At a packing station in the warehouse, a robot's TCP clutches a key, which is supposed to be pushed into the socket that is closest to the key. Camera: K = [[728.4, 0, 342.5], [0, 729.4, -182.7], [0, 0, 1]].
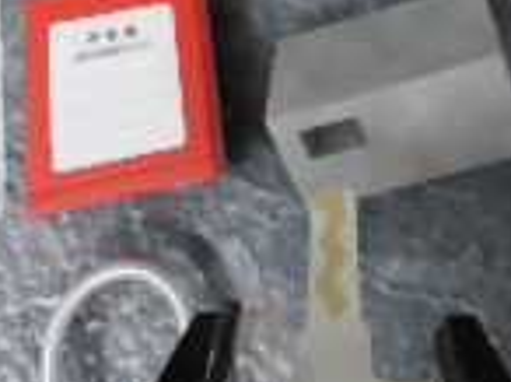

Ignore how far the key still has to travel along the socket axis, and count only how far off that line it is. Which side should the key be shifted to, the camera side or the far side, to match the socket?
The far side, 7.3 mm.
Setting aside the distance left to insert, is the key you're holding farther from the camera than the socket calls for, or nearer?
Nearer
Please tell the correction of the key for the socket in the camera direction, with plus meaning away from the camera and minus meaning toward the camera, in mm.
+7.3 mm
